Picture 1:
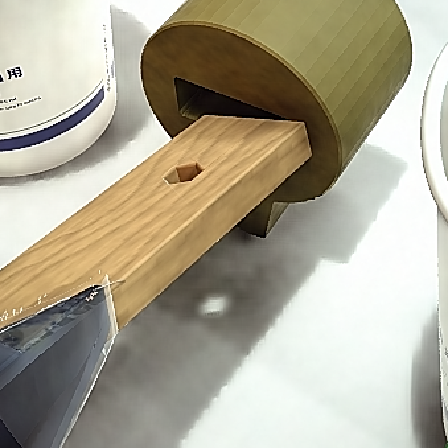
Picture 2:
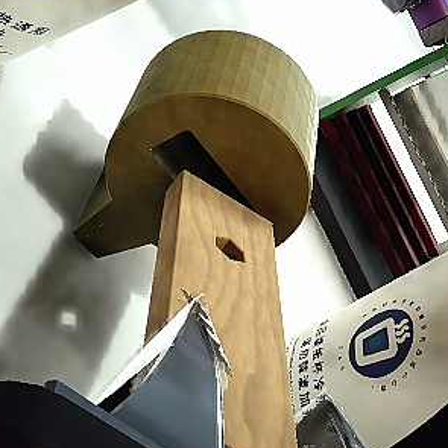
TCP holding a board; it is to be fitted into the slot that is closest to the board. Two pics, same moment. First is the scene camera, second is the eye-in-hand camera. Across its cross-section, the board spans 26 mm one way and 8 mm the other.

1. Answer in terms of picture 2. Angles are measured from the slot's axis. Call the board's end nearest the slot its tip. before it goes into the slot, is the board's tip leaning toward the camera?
no
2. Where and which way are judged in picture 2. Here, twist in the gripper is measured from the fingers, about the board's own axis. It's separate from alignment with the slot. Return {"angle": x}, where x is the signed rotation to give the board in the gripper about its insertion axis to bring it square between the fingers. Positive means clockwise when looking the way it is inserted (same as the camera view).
{"angle": 7}
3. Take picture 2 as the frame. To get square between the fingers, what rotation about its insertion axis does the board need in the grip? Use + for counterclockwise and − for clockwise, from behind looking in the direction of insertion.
-7°
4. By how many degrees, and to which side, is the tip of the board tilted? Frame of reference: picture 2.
6° to the left
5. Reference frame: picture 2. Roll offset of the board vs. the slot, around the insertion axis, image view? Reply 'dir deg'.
ccw 20
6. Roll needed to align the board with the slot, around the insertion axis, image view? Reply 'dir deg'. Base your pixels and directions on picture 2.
cw 20
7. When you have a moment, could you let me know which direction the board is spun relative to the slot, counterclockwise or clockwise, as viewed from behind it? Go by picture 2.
Counterclockwise
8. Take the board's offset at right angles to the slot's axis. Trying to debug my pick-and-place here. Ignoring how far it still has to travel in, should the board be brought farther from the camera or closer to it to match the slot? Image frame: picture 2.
Closer
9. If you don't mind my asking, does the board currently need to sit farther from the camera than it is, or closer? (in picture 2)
closer
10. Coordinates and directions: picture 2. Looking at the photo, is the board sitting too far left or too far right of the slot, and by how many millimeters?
Too far right, 4.4 mm
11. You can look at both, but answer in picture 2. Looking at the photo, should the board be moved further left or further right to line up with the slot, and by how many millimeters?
Further left, 4.4 mm
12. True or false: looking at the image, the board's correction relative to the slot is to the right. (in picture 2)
False
